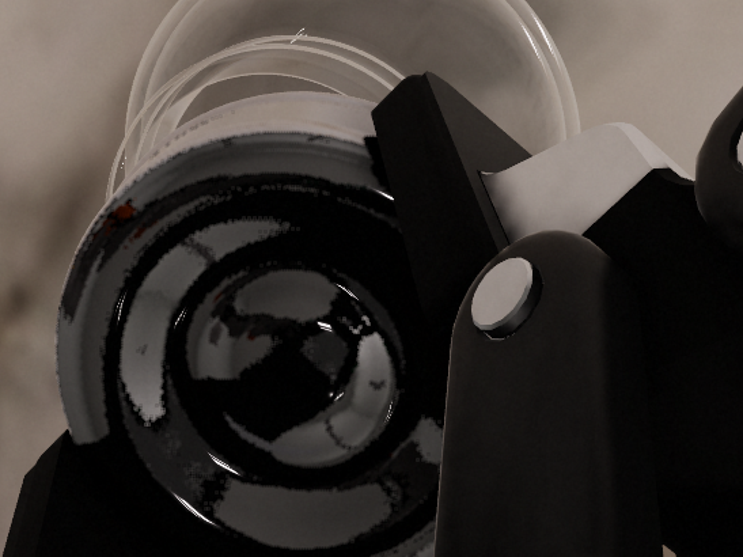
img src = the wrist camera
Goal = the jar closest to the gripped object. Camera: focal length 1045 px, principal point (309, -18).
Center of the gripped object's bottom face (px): (310, 317)
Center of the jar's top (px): (271, 239)
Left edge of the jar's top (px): (100, 223)
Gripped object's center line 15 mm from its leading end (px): (288, 381)
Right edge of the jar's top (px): (457, 256)
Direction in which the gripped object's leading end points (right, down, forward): [0.14, -0.11, 0.98]
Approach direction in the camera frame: [0.25, -0.10, 0.96]
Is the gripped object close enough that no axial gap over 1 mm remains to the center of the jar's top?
No
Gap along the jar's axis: 13.9 mm
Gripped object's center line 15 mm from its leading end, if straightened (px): (272, 378)
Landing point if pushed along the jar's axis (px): (337, 272)
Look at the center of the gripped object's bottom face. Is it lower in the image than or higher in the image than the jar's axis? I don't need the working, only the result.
Lower
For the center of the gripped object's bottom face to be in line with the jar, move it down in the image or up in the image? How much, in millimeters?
Up, 3.5 mm
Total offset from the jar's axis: 9.5 mm
